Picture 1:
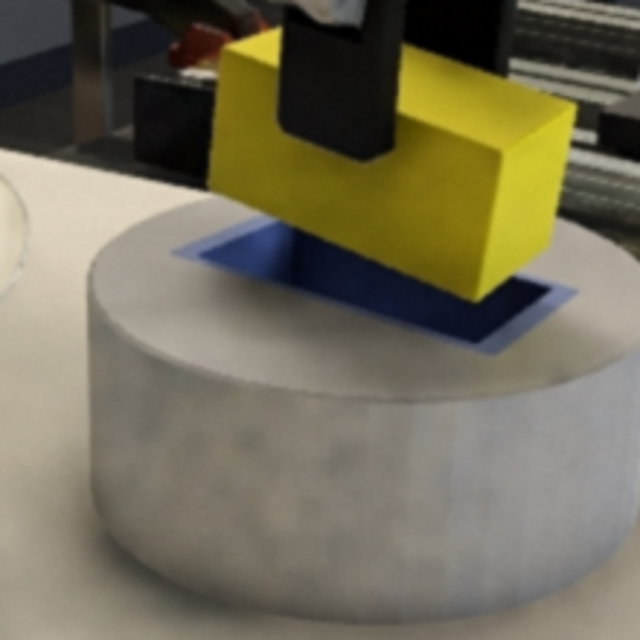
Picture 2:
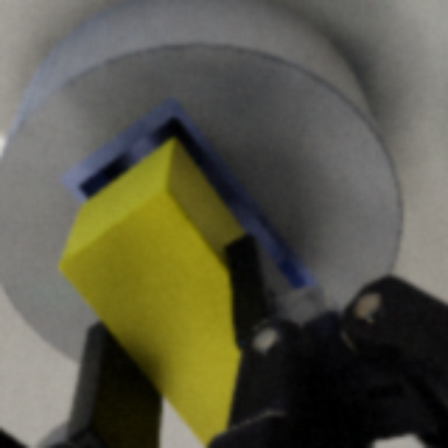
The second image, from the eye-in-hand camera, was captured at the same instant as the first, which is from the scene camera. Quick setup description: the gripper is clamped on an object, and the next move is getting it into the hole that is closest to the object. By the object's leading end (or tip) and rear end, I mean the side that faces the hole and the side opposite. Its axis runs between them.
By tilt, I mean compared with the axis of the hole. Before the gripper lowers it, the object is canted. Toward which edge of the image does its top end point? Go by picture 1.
Right
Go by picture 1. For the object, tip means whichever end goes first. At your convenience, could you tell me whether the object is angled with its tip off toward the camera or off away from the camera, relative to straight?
Away
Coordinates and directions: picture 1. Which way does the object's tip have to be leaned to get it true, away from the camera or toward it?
Toward
